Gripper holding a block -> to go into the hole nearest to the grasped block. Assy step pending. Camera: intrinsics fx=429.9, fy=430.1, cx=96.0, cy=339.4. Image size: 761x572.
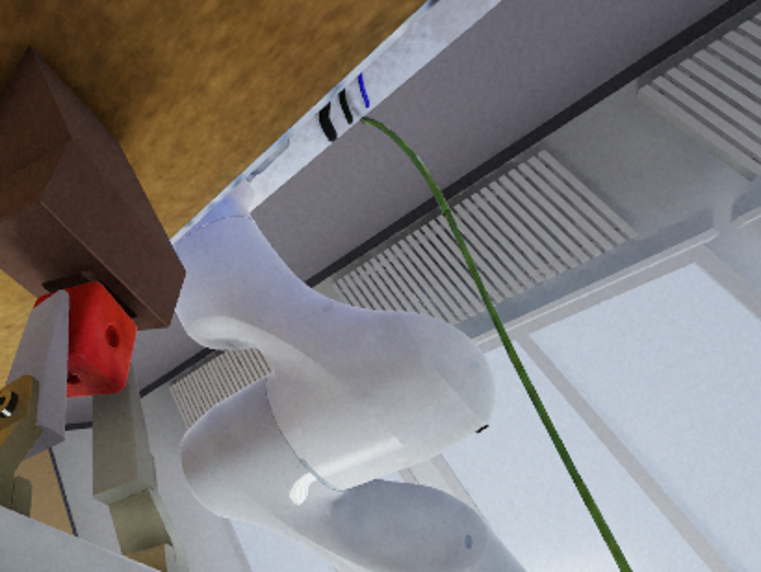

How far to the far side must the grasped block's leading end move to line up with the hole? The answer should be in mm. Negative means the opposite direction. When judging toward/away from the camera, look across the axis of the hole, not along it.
+7
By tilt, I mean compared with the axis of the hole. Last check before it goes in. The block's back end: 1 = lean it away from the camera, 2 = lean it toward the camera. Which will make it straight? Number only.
1
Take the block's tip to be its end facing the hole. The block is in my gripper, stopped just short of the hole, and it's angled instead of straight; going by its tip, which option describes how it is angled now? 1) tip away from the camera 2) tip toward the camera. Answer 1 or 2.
1
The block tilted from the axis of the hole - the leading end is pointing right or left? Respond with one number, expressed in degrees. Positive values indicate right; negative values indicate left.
-5
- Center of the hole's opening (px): [88, 300]
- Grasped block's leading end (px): [88, 310]
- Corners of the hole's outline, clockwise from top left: [38, 283], [89, 270], [139, 317], [87, 323]
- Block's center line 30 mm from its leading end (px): [71, 369]
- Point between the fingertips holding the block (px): [81, 327]
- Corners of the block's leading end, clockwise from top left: [36, 294], [99, 276], [139, 325], [79, 337]
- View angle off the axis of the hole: 62°
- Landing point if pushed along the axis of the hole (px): [94, 294]
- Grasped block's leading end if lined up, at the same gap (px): [82, 315]
